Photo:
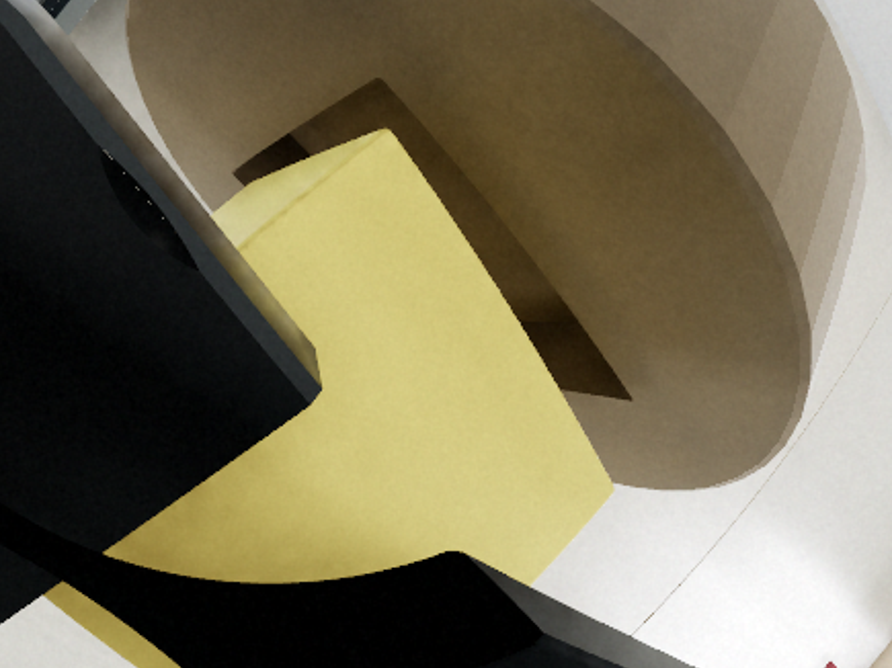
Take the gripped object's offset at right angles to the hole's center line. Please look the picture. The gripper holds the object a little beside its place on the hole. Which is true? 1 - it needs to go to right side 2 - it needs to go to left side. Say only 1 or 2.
2

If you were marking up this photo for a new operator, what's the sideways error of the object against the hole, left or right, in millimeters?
Right, 5 mm

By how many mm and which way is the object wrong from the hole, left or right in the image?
5 mm right

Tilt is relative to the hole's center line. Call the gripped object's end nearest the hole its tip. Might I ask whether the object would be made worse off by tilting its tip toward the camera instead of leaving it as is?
Yes

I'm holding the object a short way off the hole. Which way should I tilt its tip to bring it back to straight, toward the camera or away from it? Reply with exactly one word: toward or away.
away

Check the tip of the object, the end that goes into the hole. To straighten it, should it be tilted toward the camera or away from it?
Away from it

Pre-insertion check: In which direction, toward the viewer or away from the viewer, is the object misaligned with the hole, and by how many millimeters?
Toward the viewer, 3 mm

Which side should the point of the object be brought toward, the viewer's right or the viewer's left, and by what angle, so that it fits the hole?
The viewer's left, 9°

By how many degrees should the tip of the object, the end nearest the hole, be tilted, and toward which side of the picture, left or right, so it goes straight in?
9° to the left
